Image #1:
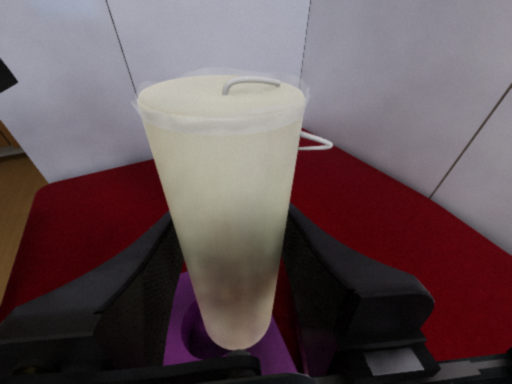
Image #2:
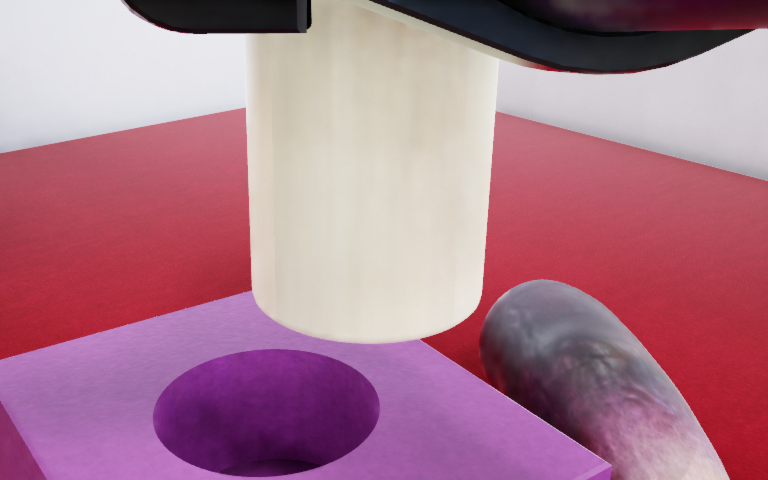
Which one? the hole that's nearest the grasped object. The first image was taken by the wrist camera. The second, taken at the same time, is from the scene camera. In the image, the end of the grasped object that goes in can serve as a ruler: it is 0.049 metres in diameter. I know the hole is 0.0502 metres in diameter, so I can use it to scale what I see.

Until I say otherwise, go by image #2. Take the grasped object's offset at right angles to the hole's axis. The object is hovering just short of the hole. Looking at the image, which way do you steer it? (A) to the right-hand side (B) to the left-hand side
B

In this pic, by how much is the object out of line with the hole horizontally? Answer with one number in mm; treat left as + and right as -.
-21.8 mm

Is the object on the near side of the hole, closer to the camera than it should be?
No
